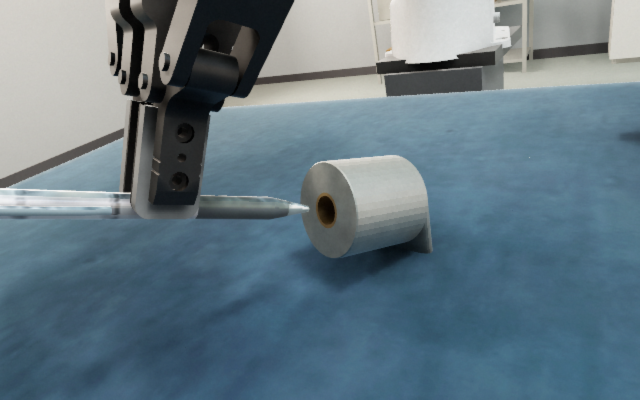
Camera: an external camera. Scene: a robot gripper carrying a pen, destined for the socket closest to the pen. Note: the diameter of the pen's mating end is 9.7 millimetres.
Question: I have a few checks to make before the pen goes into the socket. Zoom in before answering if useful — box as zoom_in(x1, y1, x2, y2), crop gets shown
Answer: zoom_in(230, 140, 360, 270)
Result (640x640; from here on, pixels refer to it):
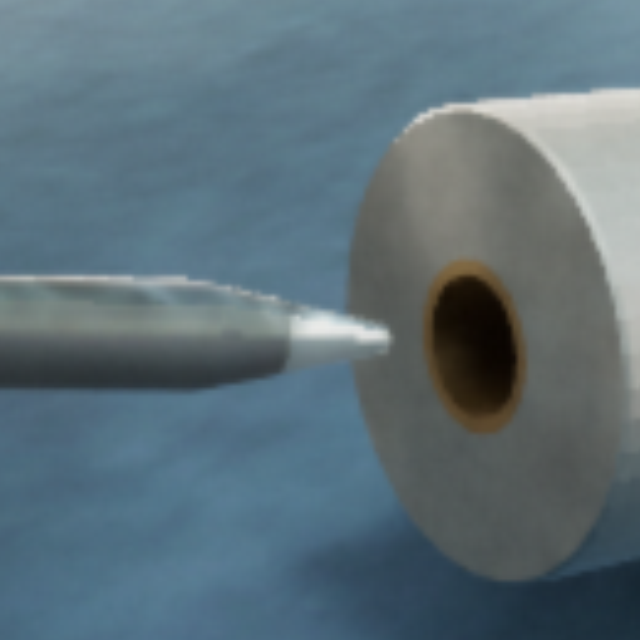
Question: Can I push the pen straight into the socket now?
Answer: Not yet. Swing the pen's back end 8° down in the image and 5° away from the camera, pivoting on its leading end. Move the pen 0.21 cm down in the image. Then slide it straight in.
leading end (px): x=380, y=339
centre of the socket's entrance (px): x=472, y=346
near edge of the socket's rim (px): x=515, y=340
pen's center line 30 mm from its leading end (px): x=97, y=334
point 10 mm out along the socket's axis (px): x=385, y=361
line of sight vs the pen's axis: 53°
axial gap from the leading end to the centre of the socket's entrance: 0.99 cm
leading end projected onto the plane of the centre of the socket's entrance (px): x=467, y=325
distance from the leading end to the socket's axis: 0.21 cm
